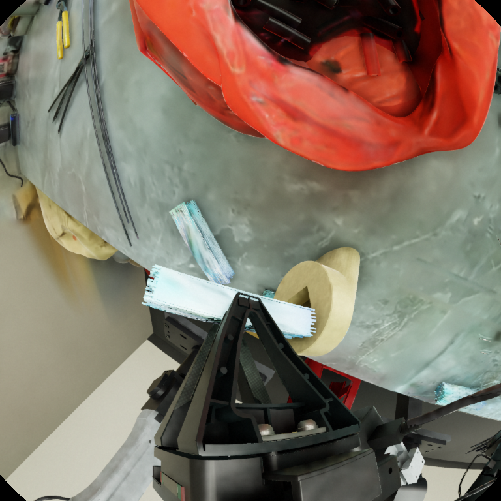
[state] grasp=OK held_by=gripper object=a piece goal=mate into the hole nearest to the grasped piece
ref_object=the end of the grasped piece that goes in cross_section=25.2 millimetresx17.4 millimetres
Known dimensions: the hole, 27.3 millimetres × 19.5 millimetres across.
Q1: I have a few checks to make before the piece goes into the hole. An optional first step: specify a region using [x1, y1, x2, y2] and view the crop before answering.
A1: [140, 200, 340, 400]
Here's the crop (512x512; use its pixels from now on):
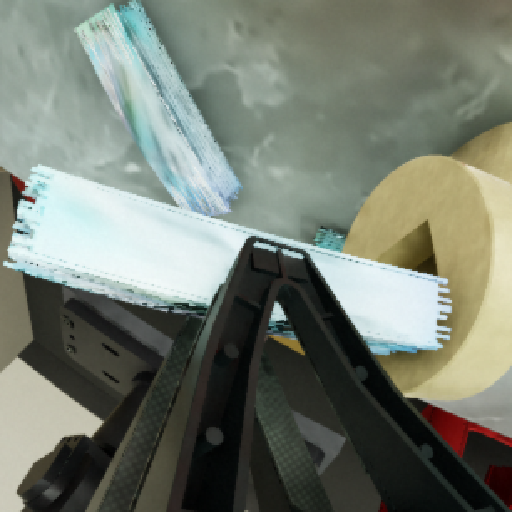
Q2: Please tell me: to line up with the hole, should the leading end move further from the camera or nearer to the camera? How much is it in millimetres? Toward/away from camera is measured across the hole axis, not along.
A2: Further, 13.5 mm
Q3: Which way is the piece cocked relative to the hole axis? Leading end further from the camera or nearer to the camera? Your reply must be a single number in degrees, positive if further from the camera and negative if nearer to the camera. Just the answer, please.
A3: 0
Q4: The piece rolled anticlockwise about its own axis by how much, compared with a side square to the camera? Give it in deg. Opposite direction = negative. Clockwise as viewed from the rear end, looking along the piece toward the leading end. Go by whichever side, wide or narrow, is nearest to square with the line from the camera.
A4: 13
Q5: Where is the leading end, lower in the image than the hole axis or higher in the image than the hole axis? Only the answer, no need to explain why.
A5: Lower
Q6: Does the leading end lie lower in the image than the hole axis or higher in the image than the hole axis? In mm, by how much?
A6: Lower, 11.6 mm
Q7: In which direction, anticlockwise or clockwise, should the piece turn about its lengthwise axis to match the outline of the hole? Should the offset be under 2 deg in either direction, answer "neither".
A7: Anticlockwise
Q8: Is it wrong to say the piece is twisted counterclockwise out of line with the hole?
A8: Yes
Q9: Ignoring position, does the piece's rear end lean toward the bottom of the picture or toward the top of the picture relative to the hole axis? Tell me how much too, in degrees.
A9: Down, 1 deg
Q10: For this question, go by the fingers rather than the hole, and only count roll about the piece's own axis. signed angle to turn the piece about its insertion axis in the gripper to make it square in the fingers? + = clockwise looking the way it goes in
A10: -23°
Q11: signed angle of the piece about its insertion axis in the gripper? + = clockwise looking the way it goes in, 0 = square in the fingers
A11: +23°
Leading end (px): [417, 320]
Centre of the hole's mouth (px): [401, 271]
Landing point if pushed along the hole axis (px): [421, 321]
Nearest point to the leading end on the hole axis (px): [397, 270]
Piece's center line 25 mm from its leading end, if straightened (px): [337, 303]
